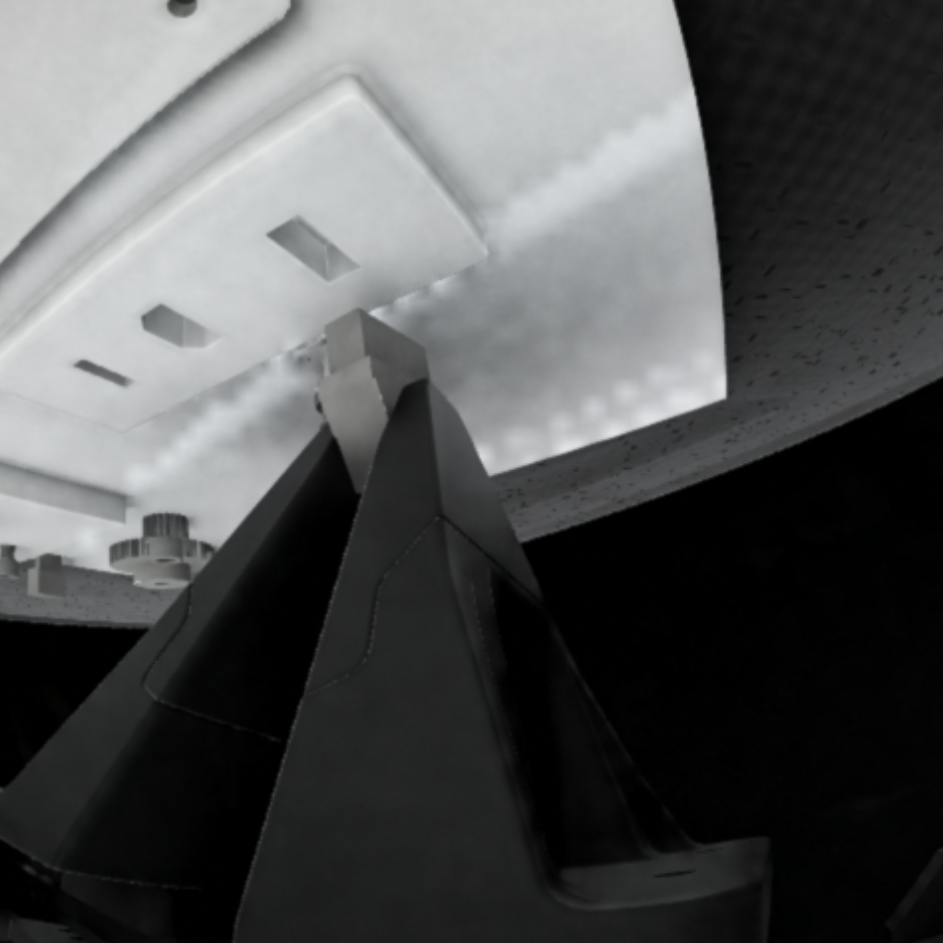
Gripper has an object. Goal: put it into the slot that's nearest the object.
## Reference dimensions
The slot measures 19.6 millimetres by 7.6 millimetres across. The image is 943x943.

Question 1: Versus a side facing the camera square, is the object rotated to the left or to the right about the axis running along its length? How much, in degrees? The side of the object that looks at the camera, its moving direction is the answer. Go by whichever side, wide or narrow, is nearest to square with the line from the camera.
32.2° left
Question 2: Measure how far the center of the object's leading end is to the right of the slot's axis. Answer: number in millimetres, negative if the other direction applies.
9
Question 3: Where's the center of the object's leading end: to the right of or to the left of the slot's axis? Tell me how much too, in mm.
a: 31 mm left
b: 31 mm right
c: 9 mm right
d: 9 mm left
c
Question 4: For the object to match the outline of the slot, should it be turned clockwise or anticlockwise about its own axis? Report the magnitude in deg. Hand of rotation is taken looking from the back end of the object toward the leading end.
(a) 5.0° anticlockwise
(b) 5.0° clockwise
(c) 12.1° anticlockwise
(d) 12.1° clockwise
b
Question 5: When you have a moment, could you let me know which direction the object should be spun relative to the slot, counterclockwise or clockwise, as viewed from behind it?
Clockwise
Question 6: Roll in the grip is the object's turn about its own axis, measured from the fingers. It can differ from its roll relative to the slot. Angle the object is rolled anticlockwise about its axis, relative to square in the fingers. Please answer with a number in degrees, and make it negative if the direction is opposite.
2.3
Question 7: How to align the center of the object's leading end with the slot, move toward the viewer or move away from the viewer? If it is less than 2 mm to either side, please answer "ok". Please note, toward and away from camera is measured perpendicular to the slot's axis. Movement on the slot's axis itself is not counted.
Away
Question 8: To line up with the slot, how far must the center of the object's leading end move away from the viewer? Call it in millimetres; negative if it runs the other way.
3
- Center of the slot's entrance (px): (314, 252)
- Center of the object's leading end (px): (377, 337)
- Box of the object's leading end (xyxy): [323, 307, 424, 362]
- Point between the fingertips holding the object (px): (398, 405)
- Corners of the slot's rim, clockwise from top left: (264, 235), (298, 215), (360, 268), (329, 284)
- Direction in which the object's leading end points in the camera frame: [-0.14, -0.92, 0.38]
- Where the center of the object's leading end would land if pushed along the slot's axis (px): (361, 236)
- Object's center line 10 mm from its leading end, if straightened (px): (385, 391)
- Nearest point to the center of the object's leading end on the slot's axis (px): (324, 352)
